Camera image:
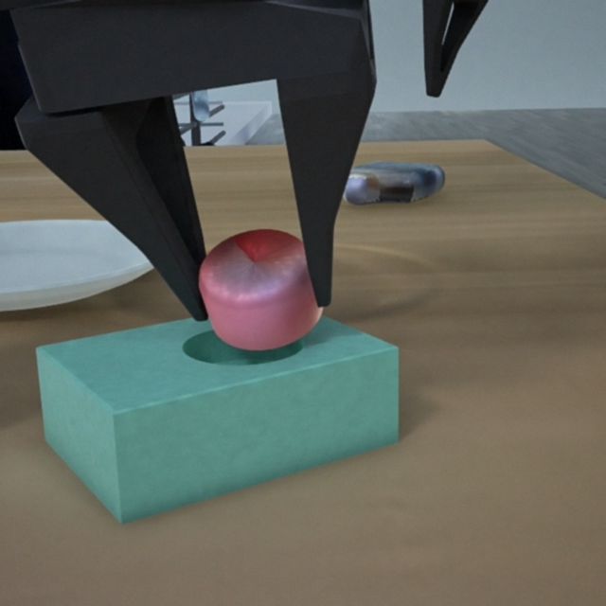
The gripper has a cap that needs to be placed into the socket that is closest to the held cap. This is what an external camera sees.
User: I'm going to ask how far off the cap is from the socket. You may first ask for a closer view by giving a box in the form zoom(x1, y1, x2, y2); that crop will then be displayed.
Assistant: zoom(170, 150, 510, 490)
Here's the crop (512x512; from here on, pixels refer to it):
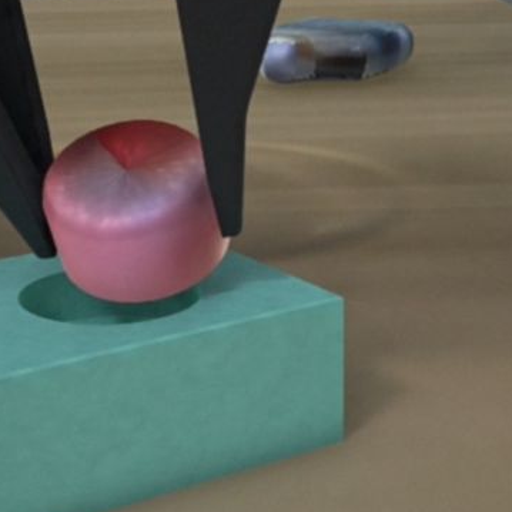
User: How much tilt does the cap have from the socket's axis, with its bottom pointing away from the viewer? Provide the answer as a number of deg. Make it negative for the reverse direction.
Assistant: +25
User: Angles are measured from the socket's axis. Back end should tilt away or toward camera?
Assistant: away
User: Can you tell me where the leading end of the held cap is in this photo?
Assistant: [145, 240]
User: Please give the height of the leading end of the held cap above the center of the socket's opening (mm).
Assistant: 8.2
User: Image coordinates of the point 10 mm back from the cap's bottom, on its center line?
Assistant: [134, 200]
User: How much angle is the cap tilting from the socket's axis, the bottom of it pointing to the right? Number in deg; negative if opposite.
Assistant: +10
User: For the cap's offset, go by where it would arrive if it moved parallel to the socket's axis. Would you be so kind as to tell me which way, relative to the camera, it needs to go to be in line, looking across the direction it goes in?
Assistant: Toward the camera
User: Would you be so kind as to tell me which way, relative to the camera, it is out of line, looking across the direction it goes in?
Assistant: Away from the camera
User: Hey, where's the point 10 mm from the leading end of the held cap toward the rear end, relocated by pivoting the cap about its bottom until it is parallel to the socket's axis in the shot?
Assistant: [143, 188]
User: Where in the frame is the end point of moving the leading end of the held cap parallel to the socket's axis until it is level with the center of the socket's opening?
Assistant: [146, 282]
